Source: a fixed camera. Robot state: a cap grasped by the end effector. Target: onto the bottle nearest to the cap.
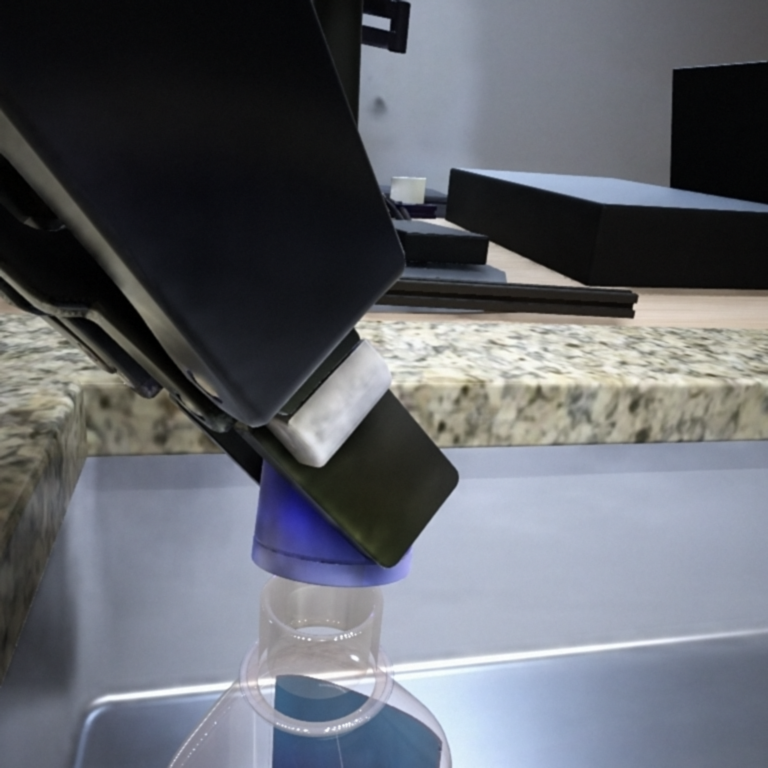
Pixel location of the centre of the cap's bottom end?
(331, 562)
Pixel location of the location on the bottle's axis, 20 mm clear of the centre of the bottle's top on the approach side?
(327, 513)
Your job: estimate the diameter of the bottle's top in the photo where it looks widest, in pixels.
123
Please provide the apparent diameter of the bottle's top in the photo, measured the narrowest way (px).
81
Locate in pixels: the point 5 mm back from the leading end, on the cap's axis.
(334, 536)
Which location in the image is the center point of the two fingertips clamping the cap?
(366, 499)
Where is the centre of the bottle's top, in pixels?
(322, 597)
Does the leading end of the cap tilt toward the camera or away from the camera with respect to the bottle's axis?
toward
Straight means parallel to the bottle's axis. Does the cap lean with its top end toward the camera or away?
away
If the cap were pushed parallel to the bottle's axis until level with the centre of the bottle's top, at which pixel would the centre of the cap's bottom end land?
(327, 610)
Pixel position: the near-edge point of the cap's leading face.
(331, 587)
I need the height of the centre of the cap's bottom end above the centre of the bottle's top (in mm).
11.5
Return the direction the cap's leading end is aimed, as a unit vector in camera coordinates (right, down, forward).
[-0.11, 0.99, 0.01]
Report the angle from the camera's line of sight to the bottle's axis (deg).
51.3
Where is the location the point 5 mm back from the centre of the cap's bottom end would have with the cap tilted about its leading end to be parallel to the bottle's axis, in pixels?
(332, 540)
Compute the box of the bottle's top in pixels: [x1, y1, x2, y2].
[260, 560, 383, 641]
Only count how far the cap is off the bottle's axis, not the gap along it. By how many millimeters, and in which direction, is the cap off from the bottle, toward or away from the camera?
4.0 mm toward the camera
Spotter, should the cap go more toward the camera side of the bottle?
No
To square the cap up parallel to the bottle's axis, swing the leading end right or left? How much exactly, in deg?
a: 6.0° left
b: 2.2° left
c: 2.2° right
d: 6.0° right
c
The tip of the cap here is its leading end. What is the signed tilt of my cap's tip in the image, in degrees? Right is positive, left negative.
-2.2°
